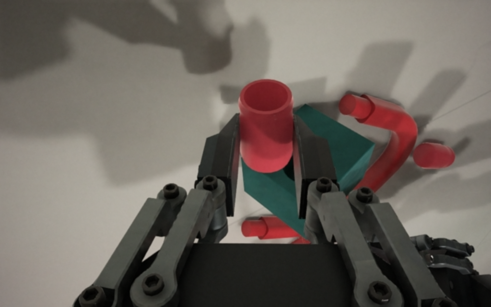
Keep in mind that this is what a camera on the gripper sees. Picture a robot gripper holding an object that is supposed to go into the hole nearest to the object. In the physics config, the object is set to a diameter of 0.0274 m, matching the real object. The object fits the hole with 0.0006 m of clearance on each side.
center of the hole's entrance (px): [304, 165]
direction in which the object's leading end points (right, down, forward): [0.05, 0.64, 0.77]
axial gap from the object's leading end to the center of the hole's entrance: 33.2 mm
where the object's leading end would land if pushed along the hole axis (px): [266, 189]

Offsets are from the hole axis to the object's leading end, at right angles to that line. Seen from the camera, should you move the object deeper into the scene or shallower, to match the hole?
Deeper

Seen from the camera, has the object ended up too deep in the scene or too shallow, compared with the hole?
Too shallow

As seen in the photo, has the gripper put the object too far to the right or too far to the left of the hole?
It has put it too far to the left.

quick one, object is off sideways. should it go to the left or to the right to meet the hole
to the right
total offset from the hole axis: 30.2 mm
